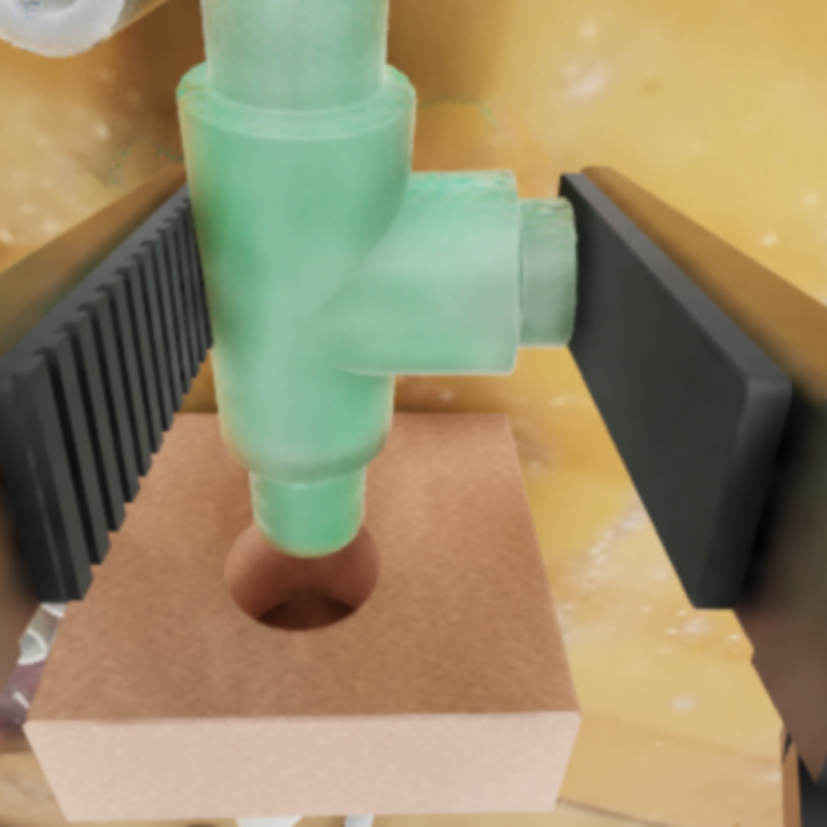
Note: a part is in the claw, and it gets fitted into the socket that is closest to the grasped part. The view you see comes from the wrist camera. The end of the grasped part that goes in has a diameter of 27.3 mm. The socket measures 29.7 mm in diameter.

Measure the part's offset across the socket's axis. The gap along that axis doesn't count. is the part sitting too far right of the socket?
yes
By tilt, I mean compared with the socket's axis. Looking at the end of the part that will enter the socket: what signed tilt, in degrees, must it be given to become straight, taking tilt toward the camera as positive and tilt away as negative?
5.5°
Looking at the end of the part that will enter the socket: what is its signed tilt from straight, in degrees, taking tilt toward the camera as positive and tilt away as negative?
-5.5°
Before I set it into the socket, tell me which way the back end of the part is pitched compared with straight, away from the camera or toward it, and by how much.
Toward the camera by 5.5°
